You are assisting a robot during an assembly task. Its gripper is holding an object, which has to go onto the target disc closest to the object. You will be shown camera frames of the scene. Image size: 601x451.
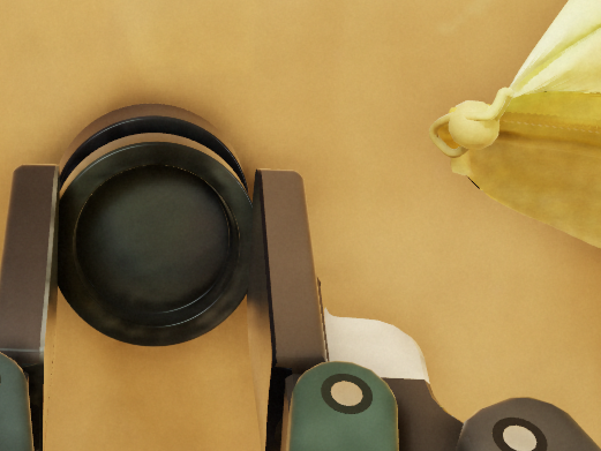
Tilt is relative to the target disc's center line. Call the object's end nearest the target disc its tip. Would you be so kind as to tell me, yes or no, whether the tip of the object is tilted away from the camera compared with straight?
Yes

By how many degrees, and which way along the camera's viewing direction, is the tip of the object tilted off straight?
8° away from the camera

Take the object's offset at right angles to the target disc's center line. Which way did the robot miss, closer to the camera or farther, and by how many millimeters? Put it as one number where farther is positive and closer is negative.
+0.8 mm

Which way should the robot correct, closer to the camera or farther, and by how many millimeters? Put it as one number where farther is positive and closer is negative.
-0.8 mm
